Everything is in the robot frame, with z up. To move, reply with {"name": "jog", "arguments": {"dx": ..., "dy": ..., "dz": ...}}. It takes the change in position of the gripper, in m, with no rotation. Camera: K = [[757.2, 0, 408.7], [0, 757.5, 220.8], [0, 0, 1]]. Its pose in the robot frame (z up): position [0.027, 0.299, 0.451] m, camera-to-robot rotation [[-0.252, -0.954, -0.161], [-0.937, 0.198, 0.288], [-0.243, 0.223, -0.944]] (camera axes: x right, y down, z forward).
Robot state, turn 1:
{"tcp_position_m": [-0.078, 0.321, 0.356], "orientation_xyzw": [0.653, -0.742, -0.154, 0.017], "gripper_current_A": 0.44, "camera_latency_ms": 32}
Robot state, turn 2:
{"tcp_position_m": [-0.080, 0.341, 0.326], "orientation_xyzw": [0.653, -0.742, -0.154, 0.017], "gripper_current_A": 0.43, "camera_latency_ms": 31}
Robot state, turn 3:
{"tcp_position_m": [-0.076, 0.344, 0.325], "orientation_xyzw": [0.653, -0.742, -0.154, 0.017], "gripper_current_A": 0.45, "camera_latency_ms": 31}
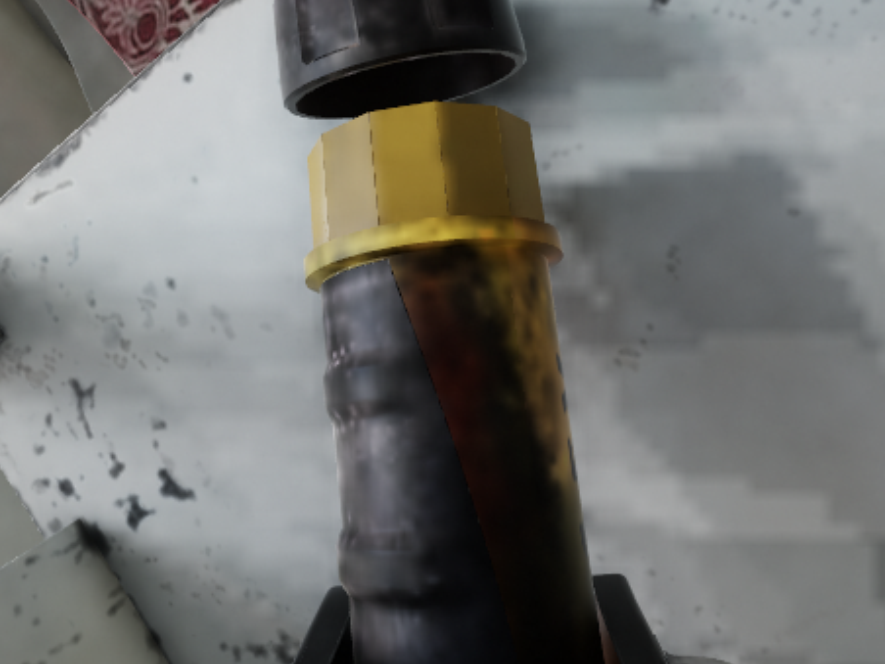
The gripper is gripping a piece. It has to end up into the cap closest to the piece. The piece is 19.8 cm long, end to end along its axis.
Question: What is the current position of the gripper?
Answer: [-0.076, 0.344, 0.325]

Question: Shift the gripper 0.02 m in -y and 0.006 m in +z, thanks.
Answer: {"name": "jog", "arguments": {"dx": 0.000, "dy": -0.020, "dz": 0.006}}

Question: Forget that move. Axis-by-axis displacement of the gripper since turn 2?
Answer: [0.004, 0.003, -0.001]
